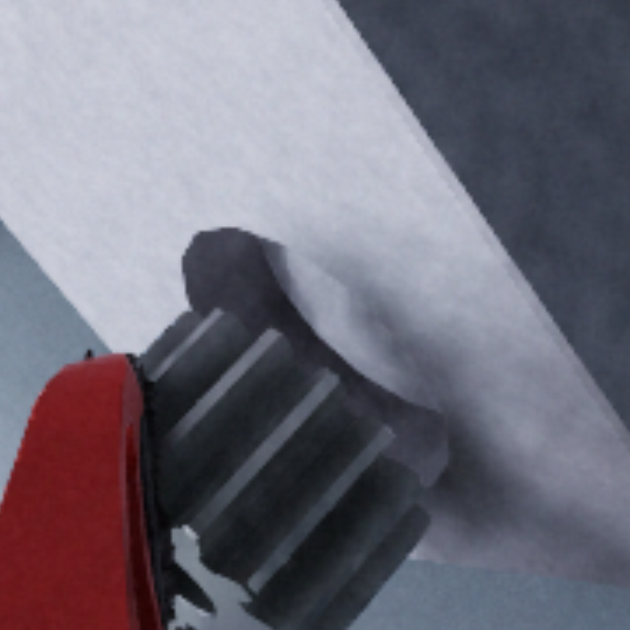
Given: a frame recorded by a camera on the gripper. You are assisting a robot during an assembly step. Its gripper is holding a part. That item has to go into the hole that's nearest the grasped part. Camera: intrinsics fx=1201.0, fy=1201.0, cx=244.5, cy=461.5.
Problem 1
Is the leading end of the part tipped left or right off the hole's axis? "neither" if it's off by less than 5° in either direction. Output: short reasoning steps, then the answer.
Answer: Leading end at (298, 430)
20 mm back along its center line: (197, 542)
If it were straight, that would be at (195, 539)
The difference has a component of 3.0 px right
At about 8.08 px/mm, that's 3.0 / 8.08 = 0.4 mm
Its back end leans asin(0.4 / 20) = 1° that way, so its leading end points left
=> neither
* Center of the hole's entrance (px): (308, 365)
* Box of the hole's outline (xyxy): [181, 228, 448, 488]
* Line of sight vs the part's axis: 68°
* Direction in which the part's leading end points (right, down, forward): [0.64, -0.70, 0.32]
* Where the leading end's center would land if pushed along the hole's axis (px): (338, 388)
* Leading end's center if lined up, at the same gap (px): (268, 407)
